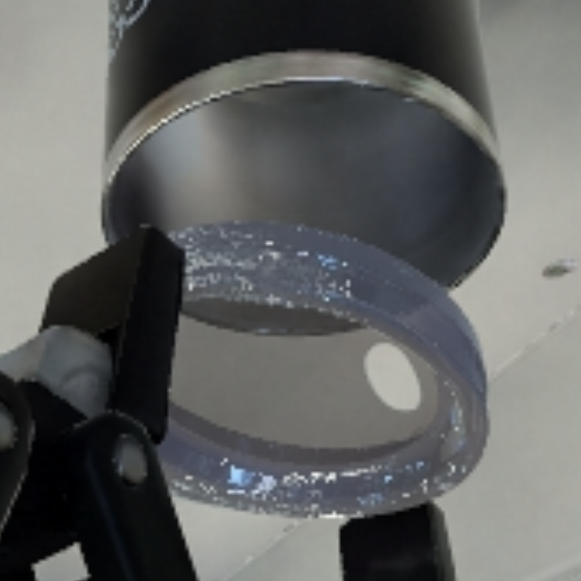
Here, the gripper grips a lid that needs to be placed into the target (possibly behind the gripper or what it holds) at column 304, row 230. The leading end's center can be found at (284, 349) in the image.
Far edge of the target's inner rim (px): (306, 333)
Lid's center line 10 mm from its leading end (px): (275, 394)
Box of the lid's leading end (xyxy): [99, 217, 483, 449]
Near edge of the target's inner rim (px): (300, 83)
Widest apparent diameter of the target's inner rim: 391 px
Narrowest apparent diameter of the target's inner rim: 246 px
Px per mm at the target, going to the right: 5.1
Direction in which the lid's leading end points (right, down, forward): [0.17, -0.71, 0.69]
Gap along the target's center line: 20.5 mm
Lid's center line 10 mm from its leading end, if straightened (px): (286, 396)

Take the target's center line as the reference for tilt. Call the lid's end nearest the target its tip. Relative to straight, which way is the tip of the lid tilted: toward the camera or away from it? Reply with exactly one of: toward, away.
away

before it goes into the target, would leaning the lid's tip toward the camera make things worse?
no

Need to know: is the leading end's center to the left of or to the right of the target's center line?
Left

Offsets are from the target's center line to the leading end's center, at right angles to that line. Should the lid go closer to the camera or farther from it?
Closer

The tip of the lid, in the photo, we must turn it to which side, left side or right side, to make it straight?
left

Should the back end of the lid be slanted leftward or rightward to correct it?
It should be slanted rightward.
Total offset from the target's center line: 11.7 mm
